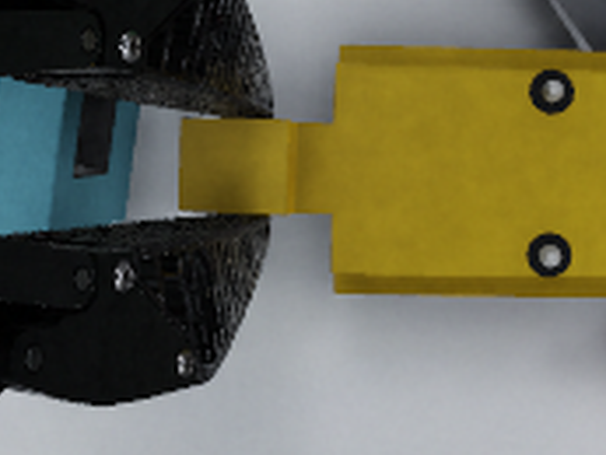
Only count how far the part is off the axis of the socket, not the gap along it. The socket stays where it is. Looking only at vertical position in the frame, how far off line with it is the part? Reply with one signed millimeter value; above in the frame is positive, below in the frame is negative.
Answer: -5.5 mm

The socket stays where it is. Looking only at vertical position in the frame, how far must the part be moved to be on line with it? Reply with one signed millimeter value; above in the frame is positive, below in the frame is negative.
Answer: +5.5 mm

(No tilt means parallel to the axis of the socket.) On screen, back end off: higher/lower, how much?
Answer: Higher, 7.3°

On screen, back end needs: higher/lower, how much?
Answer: Lower, 7.3°

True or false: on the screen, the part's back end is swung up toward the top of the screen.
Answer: True
